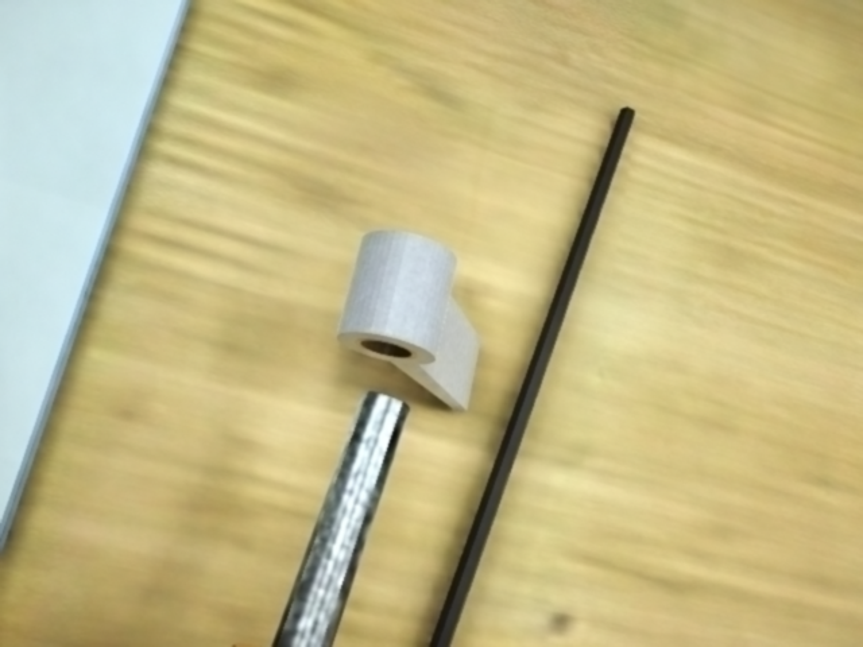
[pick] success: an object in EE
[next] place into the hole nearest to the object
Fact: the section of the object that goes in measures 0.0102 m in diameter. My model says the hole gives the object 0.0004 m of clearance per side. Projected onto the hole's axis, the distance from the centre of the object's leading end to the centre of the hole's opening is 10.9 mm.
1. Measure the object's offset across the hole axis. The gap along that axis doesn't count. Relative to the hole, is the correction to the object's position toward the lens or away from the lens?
Away from the lens

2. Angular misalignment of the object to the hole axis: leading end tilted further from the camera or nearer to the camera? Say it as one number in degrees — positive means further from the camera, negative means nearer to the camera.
6

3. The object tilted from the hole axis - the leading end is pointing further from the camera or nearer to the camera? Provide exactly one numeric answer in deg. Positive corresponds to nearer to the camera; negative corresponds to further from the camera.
-6

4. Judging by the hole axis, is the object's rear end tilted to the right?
no

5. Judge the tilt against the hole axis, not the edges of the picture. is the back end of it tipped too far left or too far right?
left
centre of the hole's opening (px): (386, 349)
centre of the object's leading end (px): (386, 400)
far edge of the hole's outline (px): (385, 354)
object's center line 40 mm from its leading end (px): (316, 605)
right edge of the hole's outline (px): (411, 355)
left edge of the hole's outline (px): (360, 343)
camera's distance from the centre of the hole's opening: 14.5 cm
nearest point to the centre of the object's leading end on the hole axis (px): (374, 399)
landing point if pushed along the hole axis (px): (398, 349)
